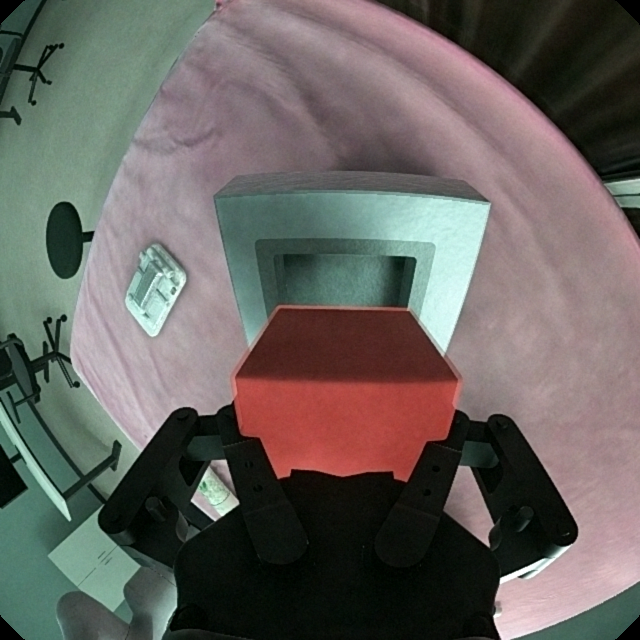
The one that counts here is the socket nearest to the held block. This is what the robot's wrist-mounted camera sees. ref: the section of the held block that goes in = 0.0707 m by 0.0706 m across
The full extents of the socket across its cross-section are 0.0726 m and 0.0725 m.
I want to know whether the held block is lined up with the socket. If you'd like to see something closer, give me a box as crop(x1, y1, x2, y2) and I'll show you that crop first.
crop(170, 210, 530, 570)
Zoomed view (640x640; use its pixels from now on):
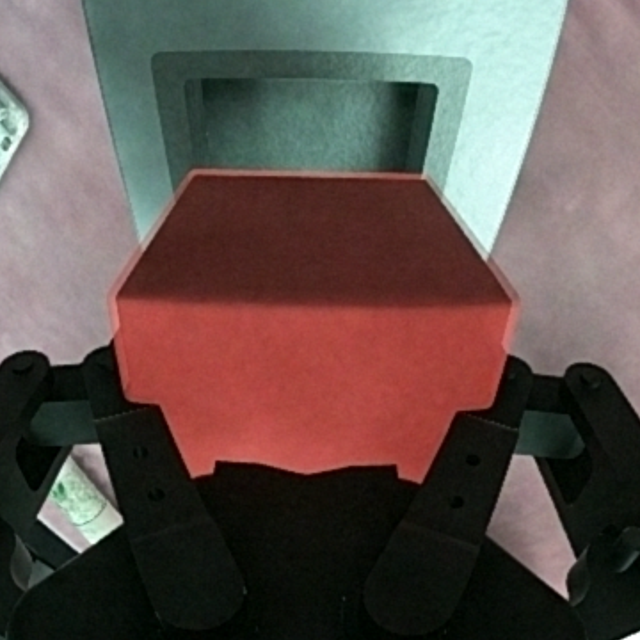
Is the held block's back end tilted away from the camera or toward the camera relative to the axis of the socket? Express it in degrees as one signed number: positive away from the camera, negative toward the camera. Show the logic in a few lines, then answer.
If it were straight, the held block would be seen about 51° from end-on
It's seen about 29° from end-on
Its back end leans 51 - 29 = 22° toward the camera, so its leading end points away from the camera
=> -22
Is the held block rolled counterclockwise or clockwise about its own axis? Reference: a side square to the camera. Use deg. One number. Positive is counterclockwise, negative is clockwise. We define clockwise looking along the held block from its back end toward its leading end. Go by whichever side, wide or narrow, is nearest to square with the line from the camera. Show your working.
Across its leading end, its midline runs from (194, 276) to (419, 281)
Square to the camera, that would run from (195, 278) to (419, 279)
So it's rolled about 1° clockwise
=> -1
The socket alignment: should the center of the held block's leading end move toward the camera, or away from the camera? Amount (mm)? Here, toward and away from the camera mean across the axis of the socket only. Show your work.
Leading end at (307, 279), socket at (309, 179)
Gap along the axis ≈ 25.7 mm
Pushed straight in, it lands at (308, 221)
Its miss has a component of 42.1 px away from the camera
Scale that way ≈ 2.25 px/mm
Offset = 42.1 / 2.25 = 18.7 mm
=> 18.7 mm toward
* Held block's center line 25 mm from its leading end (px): (307, 324)
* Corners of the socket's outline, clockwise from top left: (182, 78), (439, 83), (404, 257), (207, 252)
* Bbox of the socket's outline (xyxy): [182, 78, 439, 257]
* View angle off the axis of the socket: 40°
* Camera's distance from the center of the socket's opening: 16.9 cm
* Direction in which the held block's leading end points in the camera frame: [0.07, -0.33, 0.94]
